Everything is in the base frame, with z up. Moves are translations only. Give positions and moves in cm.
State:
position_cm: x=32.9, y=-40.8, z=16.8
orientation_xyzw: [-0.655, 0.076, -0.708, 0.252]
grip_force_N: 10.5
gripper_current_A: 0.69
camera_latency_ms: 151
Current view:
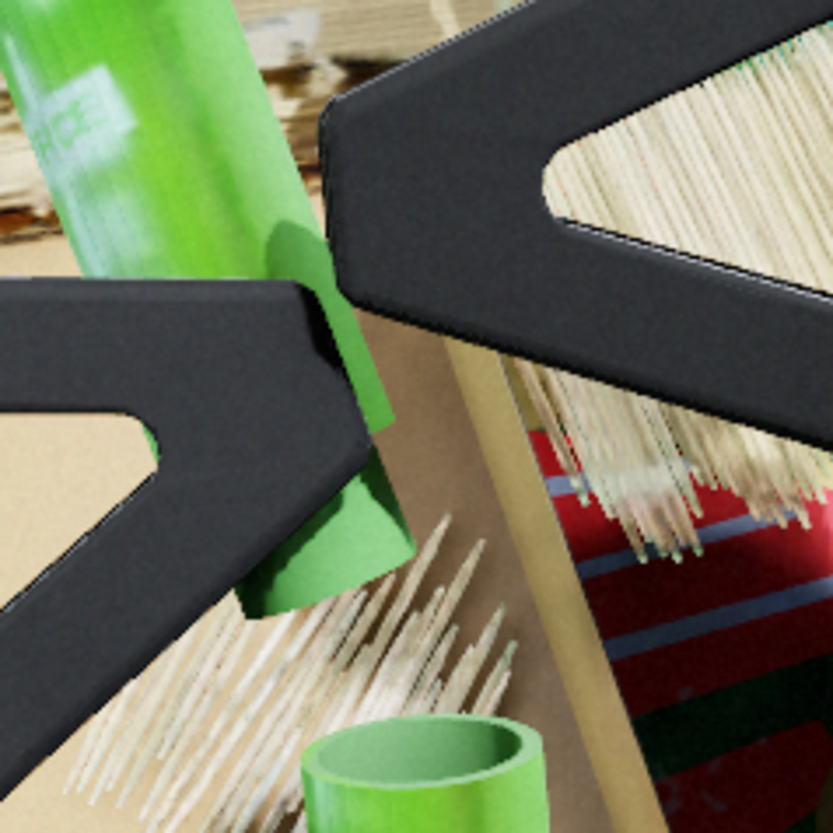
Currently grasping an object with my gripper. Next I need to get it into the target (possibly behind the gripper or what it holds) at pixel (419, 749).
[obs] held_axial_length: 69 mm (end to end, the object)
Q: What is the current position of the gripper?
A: x=32.9, y=-40.8, z=16.8
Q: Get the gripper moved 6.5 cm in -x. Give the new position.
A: x=26.4, y=-40.8, z=16.8
